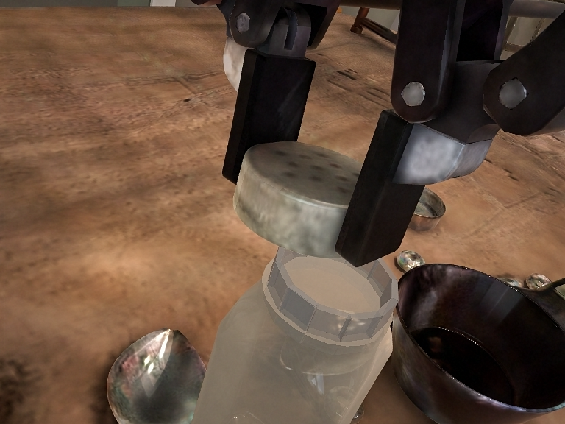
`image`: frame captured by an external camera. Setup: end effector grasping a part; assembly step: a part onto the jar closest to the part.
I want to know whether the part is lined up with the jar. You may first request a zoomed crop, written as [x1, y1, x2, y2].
[140, 30, 490, 380]
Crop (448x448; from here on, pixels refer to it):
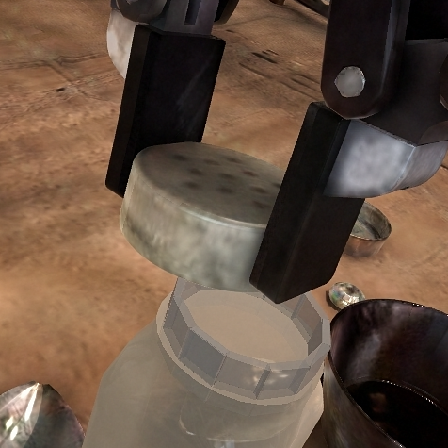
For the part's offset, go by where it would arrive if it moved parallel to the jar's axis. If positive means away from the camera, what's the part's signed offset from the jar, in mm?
+8.9 mm
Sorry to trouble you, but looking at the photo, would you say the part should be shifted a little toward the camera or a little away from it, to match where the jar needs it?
toward
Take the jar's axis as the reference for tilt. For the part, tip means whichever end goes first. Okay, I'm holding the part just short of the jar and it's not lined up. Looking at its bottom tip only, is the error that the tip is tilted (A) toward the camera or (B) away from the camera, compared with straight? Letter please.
A
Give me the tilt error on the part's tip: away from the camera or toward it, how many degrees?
Toward the camera, 7°
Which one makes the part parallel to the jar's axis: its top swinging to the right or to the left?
Right
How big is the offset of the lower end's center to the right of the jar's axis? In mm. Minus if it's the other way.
-14.3
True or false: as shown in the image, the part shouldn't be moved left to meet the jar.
True
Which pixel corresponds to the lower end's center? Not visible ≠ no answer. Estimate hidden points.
[208, 242]
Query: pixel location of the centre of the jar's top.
[253, 308]
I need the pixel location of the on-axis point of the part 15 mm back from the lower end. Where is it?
[228, 181]
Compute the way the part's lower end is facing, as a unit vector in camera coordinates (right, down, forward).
[-0.26, 0.86, 0.44]
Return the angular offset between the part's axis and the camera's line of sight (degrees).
64 degrees
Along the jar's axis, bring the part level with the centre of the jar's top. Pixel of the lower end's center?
[201, 261]
